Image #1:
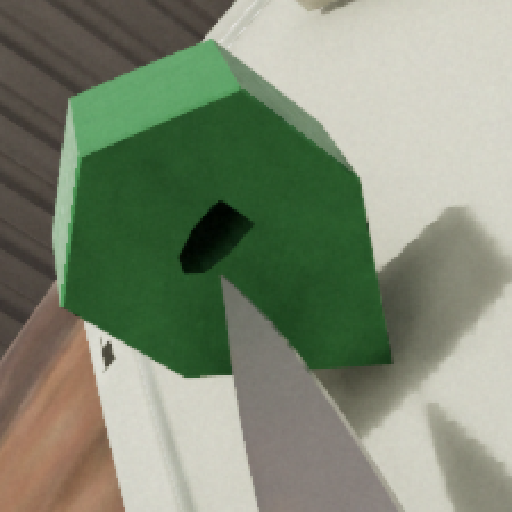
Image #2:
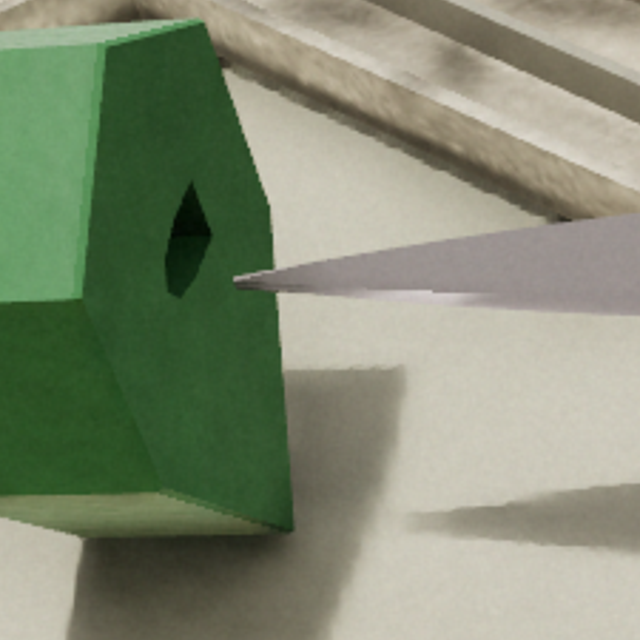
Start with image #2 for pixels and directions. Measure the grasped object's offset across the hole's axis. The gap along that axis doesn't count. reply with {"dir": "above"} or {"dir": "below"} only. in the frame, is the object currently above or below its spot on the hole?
{"dir": "below"}

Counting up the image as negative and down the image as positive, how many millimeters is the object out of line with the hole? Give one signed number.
+3.0 mm
